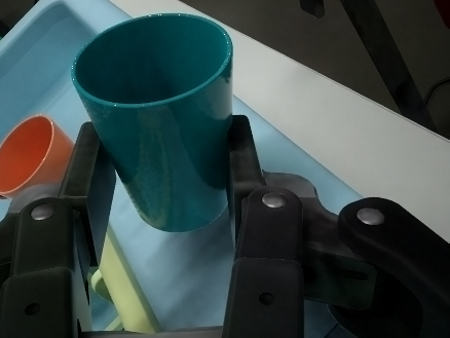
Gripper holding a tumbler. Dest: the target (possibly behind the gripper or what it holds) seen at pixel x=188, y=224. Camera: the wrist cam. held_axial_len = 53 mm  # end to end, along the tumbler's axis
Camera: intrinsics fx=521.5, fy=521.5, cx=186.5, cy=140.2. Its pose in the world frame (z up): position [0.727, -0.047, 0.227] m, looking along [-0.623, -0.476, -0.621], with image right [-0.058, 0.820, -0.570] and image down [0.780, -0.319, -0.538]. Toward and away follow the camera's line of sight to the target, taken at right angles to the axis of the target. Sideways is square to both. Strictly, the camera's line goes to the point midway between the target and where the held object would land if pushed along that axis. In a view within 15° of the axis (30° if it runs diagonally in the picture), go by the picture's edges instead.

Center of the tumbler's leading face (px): (182, 194)
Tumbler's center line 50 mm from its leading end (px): (153, 64)
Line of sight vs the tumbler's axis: 42 degrees
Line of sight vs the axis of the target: 46 degrees
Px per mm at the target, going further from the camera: 2.1
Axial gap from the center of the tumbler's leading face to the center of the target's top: 15 mm
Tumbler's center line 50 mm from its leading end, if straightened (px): (71, 102)
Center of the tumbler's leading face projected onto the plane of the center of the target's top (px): (207, 215)
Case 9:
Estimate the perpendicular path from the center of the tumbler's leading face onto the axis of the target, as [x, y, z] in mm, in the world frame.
[1.5, -7.7, 0.0]
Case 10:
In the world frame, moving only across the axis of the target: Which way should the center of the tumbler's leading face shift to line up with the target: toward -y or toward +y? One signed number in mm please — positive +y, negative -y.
-8
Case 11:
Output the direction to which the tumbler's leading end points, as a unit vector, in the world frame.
[0.14, -0.43, -0.89]
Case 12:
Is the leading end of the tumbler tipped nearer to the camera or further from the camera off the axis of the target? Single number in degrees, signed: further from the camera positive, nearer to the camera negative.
13
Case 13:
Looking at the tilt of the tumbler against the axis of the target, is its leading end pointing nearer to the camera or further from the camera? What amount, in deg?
Further, 13 degrees
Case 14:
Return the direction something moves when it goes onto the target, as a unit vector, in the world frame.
[0.00, 0.00, -1.00]
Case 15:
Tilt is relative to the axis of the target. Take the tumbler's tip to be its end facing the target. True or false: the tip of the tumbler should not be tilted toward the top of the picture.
False
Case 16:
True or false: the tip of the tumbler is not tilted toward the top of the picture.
True
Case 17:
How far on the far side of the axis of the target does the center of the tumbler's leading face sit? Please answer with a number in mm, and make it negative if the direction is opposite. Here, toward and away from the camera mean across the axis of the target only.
-4
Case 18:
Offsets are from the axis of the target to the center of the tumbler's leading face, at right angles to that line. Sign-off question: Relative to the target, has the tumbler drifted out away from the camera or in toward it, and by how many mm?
In toward the camera, 4 mm
